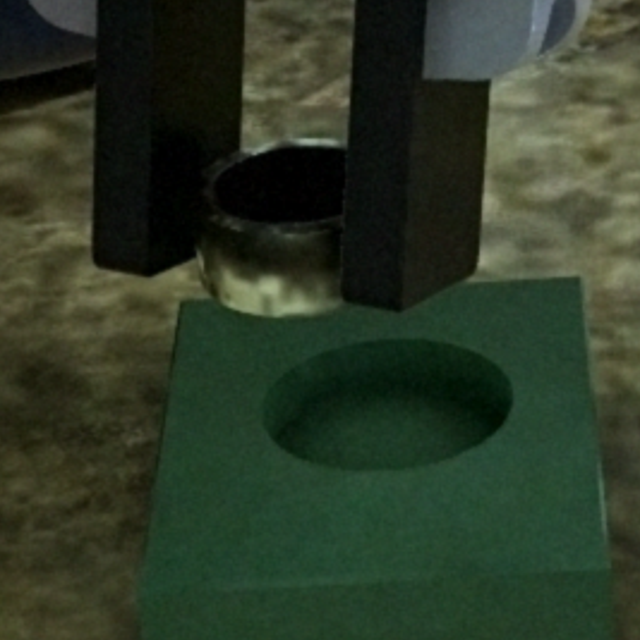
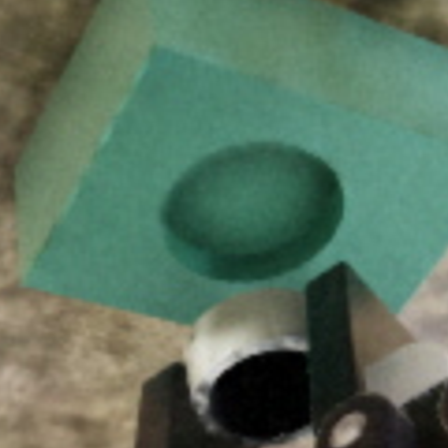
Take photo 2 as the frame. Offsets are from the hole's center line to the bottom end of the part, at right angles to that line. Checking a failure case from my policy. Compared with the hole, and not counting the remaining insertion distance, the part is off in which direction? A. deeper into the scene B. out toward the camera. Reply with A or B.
A

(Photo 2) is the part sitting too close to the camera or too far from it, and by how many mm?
too far from the camera, 7.7 mm

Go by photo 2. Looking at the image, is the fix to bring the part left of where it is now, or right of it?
The fix is to bring it right.
